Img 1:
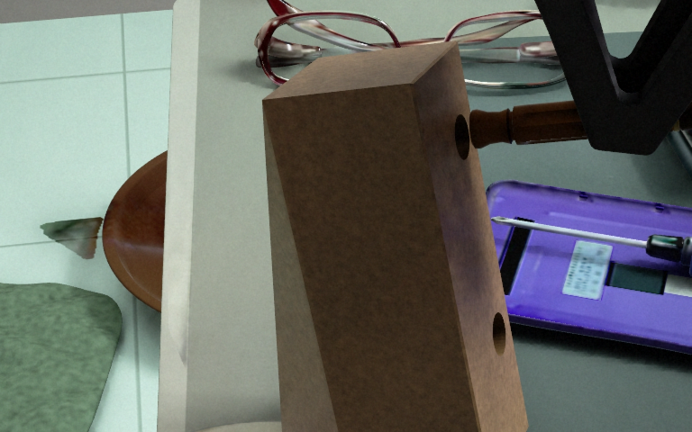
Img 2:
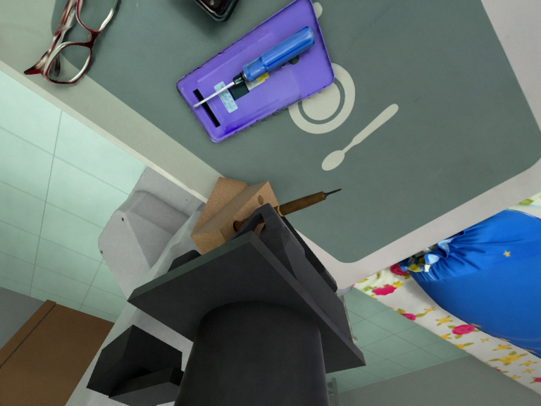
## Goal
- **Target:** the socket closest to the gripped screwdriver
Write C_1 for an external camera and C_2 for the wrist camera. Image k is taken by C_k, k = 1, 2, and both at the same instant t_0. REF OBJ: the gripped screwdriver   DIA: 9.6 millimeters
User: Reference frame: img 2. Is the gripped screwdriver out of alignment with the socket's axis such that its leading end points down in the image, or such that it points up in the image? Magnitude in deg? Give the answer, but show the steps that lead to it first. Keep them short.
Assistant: Leading end at (238, 226)
50 mm back along its center line: (283, 209)
If it were straight, that would be at (286, 217)
The difference has a component of 7.9 px up in the image
At about 1.26 px/mm, that's 7.9 / 1.26 = 6.3 mm
Its rear end leans asin(6.3 / 50) = 7° that way, so its leading end points down in the image
Answer: down, 7 deg

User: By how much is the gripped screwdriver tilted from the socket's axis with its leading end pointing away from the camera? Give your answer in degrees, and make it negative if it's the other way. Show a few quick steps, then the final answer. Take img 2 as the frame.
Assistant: Leading end at (238, 226)
50 mm back along its center line: (283, 209)
If it were straight, that would be at (286, 217)
The difference has a component of 0.5 px toward the camera
At about 0.59 px/mm, that's 0.5 / 0.59 = 0.8 mm
Its rear end leans asin(0.8 / 50) = 1° that way, so its leading end points away from the camera
Answer: +1

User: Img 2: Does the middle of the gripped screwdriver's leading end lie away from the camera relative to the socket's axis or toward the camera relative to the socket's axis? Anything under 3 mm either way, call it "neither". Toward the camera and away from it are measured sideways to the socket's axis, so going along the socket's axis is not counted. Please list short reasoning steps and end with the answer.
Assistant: Img 2: leading end at (238, 226), socket at (237, 226)
Img 1: leading end at (472, 129), socket at (462, 137)
Let g be the gap along the axis, d the offset away from img 2's camera, and s the offset downward in img 2
s ≈ 0.2 mm
In img 2 it looks 1.1 mm out along the axis: 0.76 g + 0.65 d = 1.1
In img 1 it looks -1.6 mm across the axis (down is positive): 0.98 d - 0.18 s = -1.6
Solving: g = 2.8 mm, d = -1.6 mm
Answer: neither
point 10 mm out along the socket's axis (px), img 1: (502, 133)
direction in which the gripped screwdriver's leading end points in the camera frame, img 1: [-0.96, 0.07, 0.27]
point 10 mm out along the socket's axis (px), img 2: (245, 224)
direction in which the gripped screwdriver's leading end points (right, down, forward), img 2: [-0.80, 0.31, 0.51]
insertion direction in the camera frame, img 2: [-0.84, 0.19, 0.51]
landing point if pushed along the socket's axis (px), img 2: (236, 226)
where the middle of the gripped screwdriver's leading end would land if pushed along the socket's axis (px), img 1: (461, 130)
